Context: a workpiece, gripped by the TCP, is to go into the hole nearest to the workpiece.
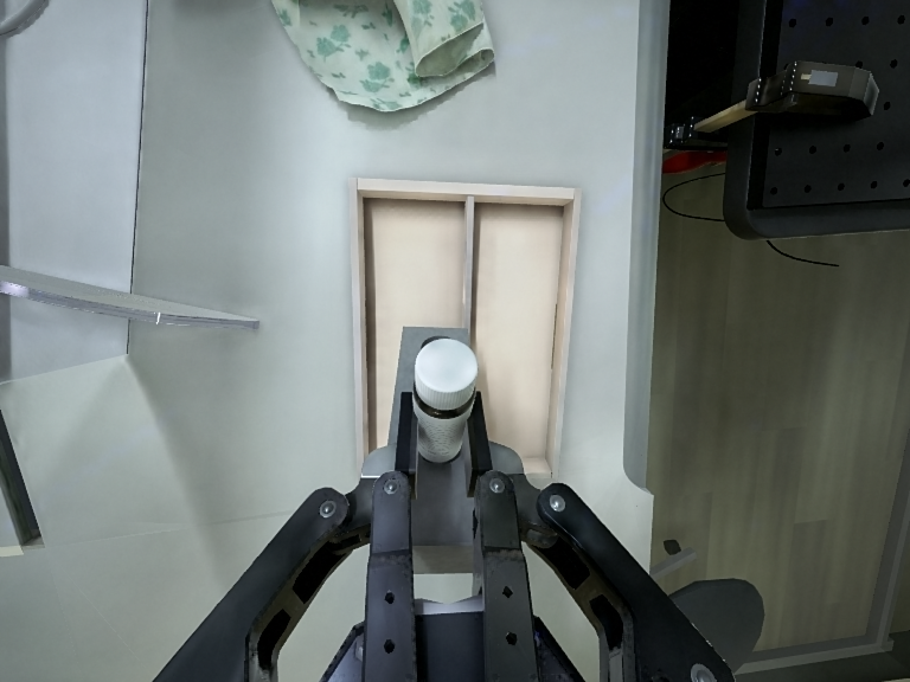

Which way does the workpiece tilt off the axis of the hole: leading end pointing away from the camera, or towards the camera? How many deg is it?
13 degrees away
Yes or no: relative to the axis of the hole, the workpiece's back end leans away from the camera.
no
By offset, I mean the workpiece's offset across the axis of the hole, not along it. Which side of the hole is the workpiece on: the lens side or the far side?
the lens side
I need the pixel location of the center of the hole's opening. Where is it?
(439, 441)
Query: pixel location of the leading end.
(438, 440)
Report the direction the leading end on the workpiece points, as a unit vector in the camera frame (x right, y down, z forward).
[-0.07, 0.57, 0.82]
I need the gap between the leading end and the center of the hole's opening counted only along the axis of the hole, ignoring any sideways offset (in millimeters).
3.7
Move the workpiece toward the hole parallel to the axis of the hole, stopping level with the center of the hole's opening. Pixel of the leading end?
(438, 444)
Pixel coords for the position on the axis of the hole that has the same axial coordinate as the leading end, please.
(440, 437)
